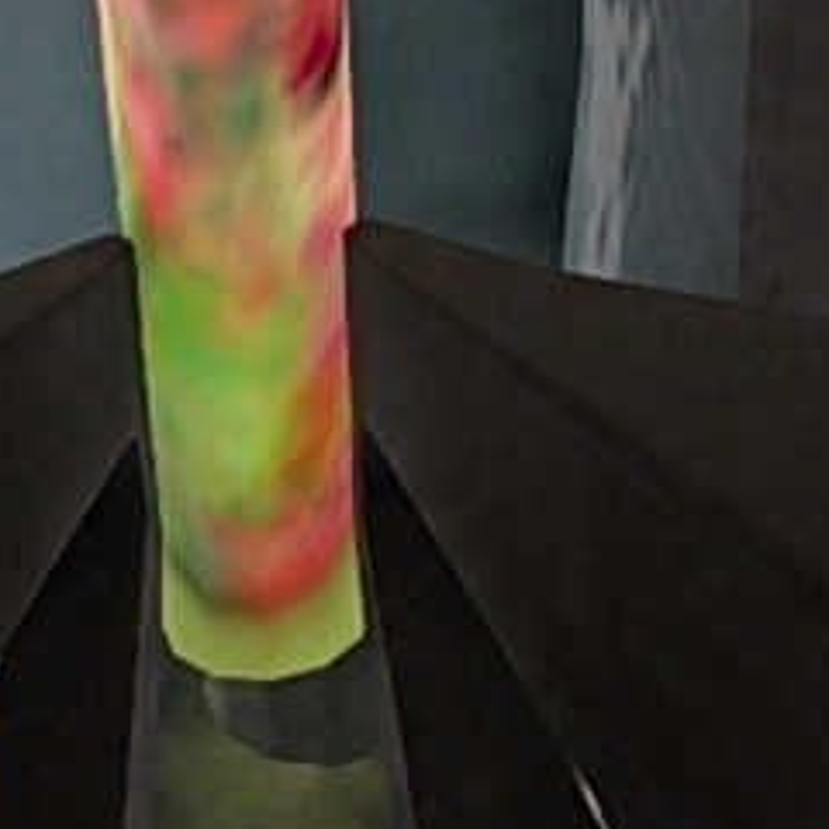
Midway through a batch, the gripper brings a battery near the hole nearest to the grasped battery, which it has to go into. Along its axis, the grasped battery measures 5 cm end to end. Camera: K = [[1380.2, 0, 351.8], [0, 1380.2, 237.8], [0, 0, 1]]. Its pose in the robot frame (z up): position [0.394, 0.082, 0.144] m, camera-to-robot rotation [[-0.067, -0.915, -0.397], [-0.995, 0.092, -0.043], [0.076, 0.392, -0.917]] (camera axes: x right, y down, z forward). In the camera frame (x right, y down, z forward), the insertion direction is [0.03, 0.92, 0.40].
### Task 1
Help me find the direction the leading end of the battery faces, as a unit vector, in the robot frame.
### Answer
[-1.00, 0.03, 0.05]
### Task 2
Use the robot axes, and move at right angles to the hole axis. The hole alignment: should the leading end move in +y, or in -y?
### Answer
-y
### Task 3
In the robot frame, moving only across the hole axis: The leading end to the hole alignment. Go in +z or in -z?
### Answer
+z
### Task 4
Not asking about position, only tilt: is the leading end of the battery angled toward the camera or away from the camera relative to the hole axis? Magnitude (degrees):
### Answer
toward, 3 degrees
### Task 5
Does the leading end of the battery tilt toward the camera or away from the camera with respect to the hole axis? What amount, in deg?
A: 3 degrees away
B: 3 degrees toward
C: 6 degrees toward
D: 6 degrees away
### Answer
B
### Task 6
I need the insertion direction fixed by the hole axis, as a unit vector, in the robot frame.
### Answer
[-1.00, 0.03, 0.00]
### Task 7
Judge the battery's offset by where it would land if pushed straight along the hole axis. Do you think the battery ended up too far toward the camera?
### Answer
No
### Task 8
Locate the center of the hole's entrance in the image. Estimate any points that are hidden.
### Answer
(325, 676)
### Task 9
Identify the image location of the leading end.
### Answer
(267, 625)
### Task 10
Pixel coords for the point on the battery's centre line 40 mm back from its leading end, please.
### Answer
(225, 38)
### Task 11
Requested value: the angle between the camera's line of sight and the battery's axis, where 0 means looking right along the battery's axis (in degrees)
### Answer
54 degrees
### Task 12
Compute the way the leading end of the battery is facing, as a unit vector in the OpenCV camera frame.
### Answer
[0.04, 0.94, 0.35]
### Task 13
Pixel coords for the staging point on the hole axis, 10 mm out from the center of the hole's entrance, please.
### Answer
(319, 553)
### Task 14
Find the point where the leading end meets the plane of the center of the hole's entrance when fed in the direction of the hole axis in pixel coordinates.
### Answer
(270, 664)
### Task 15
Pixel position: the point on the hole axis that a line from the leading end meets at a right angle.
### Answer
(323, 636)
